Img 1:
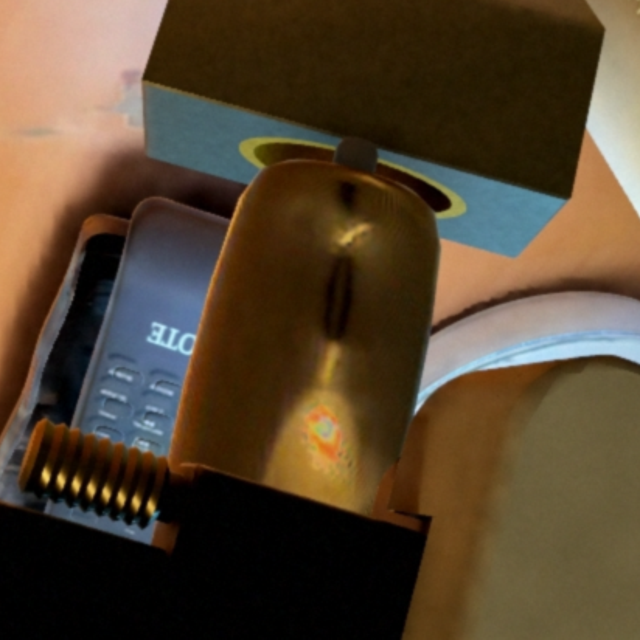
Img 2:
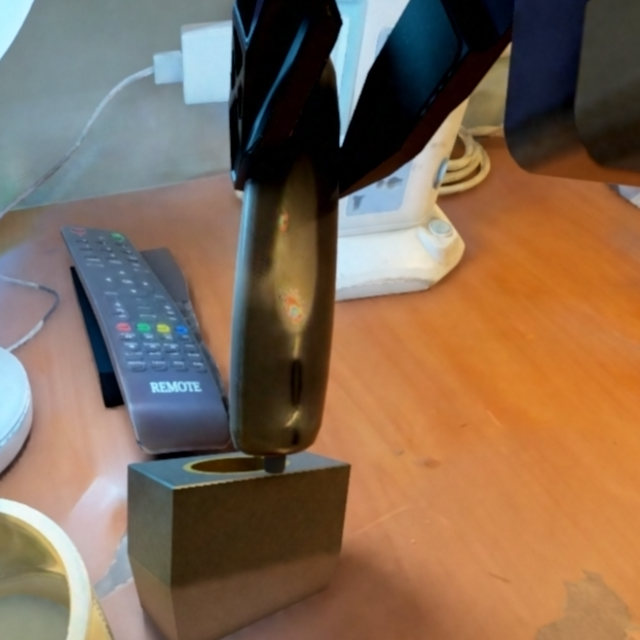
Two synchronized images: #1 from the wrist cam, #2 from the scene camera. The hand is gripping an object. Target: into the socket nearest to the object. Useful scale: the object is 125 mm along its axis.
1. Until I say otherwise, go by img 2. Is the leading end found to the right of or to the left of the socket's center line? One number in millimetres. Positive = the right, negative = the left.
12.8

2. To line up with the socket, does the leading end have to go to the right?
No

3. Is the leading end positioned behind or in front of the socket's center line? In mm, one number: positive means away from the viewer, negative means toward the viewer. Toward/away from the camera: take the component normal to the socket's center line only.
-13.9

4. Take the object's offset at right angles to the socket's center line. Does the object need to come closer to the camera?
No.

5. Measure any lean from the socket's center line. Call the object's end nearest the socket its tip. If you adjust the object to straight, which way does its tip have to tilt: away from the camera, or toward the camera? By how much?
Toward the camera, 1.6 degrees

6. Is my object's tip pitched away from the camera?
Yes.
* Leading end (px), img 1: [358, 145]
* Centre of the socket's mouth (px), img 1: [352, 178]
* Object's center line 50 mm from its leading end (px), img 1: [293, 422]
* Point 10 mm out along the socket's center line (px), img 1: [339, 226]
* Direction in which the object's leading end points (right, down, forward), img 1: [0.24, -0.92, 0.31]
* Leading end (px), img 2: [274, 471]
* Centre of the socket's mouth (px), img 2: [238, 464]
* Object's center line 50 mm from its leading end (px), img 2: [284, 317]
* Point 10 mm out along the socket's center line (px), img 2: [239, 437]
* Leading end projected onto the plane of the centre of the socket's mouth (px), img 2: [273, 476]
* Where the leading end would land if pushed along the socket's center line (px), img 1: [361, 136]
